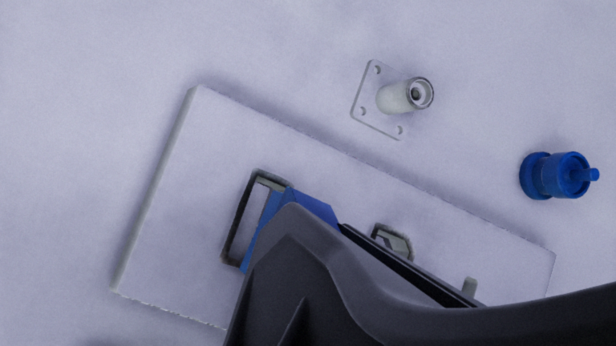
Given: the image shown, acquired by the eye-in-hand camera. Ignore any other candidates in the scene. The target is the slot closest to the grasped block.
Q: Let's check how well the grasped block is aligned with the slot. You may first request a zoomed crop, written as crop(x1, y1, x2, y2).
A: crop(120, 130, 310, 320)
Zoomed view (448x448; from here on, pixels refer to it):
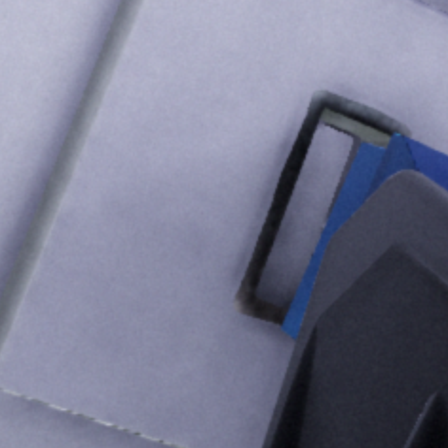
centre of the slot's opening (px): [326, 215]
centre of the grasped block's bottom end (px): [353, 247]
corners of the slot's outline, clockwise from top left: [323, 104], [396, 136], [328, 325], [252, 297]
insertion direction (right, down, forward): [-0.44, 0.03, 0.90]
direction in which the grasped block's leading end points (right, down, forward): [-0.38, -0.09, 0.92]
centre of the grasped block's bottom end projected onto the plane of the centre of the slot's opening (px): [290, 240]
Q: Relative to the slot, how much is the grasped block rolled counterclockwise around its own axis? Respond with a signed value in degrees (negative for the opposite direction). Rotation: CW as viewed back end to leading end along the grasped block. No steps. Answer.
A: -1
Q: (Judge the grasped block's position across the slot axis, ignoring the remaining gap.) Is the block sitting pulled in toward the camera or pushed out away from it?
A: Pulled in toward the camera, 3.4 mm.
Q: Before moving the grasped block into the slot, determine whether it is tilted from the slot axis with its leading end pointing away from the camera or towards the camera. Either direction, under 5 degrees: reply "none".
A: none
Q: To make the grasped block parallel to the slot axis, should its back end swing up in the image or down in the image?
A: up
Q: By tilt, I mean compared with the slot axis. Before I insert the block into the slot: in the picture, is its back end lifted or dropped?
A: Dropped
